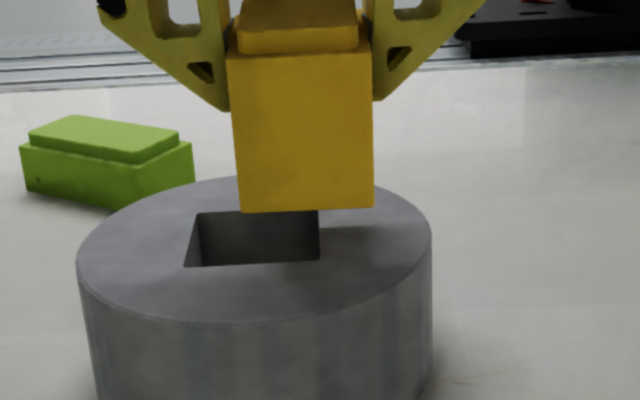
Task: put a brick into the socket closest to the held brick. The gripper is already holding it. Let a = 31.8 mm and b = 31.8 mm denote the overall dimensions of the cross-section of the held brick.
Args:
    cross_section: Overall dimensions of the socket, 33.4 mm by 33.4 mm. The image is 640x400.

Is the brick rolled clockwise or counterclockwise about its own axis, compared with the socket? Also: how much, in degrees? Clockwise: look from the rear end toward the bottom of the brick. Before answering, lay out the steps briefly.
Across its bottom, its midline runs from (244, 182) to (371, 177)
Matched to the socket, that would run from (244, 183) to (371, 176)
So it's rolled about 1° clockwise
Answer: 1° clockwise

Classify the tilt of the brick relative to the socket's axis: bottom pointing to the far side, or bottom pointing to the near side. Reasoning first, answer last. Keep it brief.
Bottom at (307, 179)
30 mm back along its center line: (300, 66)
If it were straight, that would be at (300, 62)
The difference has a component of 3.4 px to the near side
At about 1.08 px/mm, that's 3.4 / 1.08 = 3.1 mm
Its rear end leans asin(3.1 / 30) = 6° that way, so its bottom points to the far side
Answer: far side

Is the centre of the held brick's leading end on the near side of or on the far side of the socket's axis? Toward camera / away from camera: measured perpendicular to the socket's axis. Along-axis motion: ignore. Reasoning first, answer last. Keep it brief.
Bottom at (307, 179), socket at (254, 235)
Gap along the axis ≈ 15.3 mm
Pushed straight in, it lands at (311, 235)
Its miss has a component of 4.6 px to the near side
Scale that way ≈ 1.63 px/mm
Offset = 4.6 / 1.63 = 2.8 mm
Answer: near side

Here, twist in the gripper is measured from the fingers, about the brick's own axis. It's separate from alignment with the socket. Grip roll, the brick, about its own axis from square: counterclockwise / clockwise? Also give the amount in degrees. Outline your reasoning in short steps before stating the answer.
Across its bottom, its midline runs from (244, 182) to (371, 177)
Square in the fingers, that would run from (244, 183) to (370, 176)
So it's rolled about 1° clockwise
Answer: 1° clockwise

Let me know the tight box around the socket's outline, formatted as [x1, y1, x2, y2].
[182, 206, 320, 267]

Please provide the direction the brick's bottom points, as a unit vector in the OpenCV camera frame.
[0.05, 0.88, 0.48]

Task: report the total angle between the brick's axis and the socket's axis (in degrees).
6

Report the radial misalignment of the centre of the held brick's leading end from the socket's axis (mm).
14.7
